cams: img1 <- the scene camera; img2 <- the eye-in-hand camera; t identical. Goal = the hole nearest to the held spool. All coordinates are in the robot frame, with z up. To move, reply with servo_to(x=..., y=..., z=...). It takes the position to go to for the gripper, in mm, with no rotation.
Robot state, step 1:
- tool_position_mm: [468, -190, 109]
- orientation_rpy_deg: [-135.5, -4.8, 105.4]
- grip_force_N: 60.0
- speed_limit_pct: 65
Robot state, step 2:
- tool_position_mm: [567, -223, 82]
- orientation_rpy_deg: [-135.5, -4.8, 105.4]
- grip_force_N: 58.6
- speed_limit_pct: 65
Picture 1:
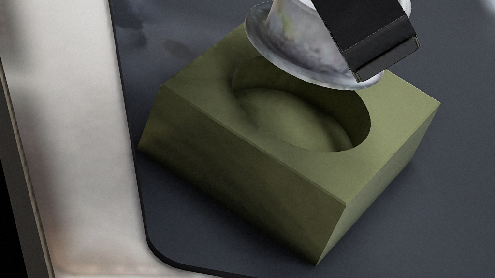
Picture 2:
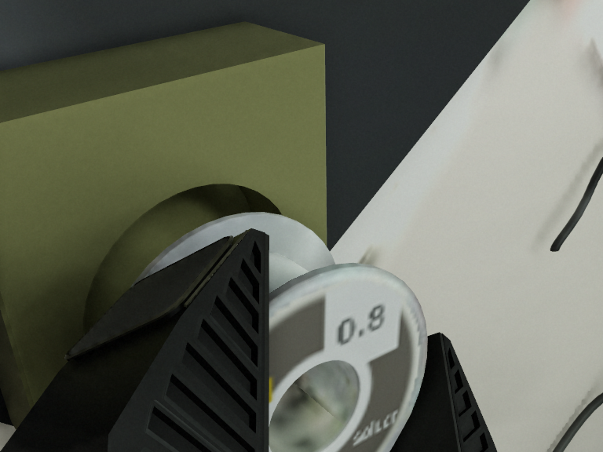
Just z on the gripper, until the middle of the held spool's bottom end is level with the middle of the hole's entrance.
servo_to(x=567, y=-223, z=60)
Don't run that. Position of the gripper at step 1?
[468, -190, 109]
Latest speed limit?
65%
